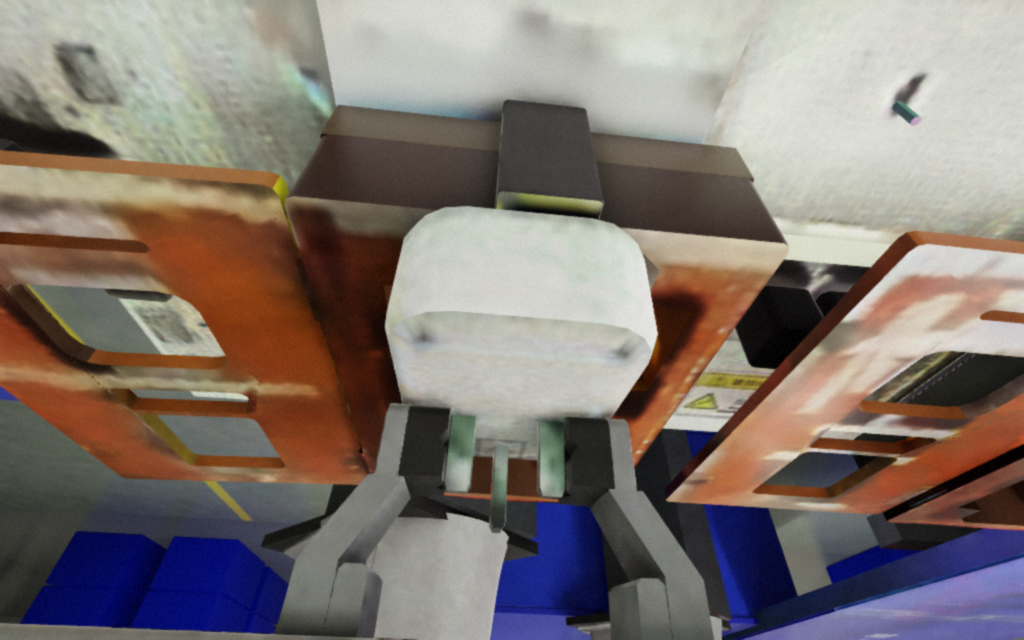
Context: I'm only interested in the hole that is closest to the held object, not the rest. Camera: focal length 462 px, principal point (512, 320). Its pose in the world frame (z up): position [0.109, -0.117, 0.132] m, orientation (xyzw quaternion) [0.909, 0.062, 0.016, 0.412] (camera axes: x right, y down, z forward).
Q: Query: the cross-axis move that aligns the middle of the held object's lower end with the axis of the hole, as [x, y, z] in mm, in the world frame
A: [9.1, -22.7, 0.0]
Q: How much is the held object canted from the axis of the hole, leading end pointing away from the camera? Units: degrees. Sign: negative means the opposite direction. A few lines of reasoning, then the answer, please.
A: Leading end at (513, 310)
50 mm back along its center line: (506, 492)
If it were straight, that would be at (508, 484)
The difference has a component of 9.6 px farther from the camera
At about 1.78 px/mm, that's 9.6 / 1.78 = 5.4 mm
Its rear end leans asin(5.4 / 50) = 6° that way, so its leading end points closer to the camera
Final answer: -6
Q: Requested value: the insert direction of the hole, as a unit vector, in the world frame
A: [0.00, 0.00, -1.00]
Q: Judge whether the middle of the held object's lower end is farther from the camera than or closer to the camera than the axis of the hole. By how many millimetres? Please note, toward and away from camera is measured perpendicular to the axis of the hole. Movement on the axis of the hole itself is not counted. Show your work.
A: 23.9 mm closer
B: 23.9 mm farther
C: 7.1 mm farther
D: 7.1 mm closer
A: Leading end at (513, 310), hole at (532, 345)
Gap along the axis ≈ 6.2 mm
Pushed straight in, it lands at (513, 295)
Its miss has a component of 50.1 px closer to the camera
Scale that way ≈ 2.1 px/mm
Offset = 50.1 / 2.1 = 23.9 mm
Final answer: A
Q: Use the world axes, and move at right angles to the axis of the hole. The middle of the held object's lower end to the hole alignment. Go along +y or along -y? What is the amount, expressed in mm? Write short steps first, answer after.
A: Move right ≈ 5.8 mm, along [0.99, 0.14, 0.00]
Move farther from the camera ≈ 23.8 mm, along [0.14, -0.99, 0.00]
y: 5.8 × 0.14 + 23.8 × -0.99 = -22.8 mm
Final answer: 22.8 mm -y
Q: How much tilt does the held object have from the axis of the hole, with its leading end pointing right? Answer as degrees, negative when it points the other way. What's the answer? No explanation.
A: 1
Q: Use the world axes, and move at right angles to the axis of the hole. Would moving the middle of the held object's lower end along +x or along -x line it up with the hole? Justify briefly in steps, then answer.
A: Move right ≈ 5.8 mm, along [0.99, 0.14, 0.00]
Move farther from the camera ≈ 23.8 mm, along [0.14, -0.99, 0.00]
x: 5.8 × 0.99 + 23.8 × 0.14 = 9.1 mm
Final answer: +x
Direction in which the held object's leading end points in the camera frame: [0.03, -0.82, 0.57]
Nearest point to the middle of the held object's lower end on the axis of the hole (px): (532, 360)
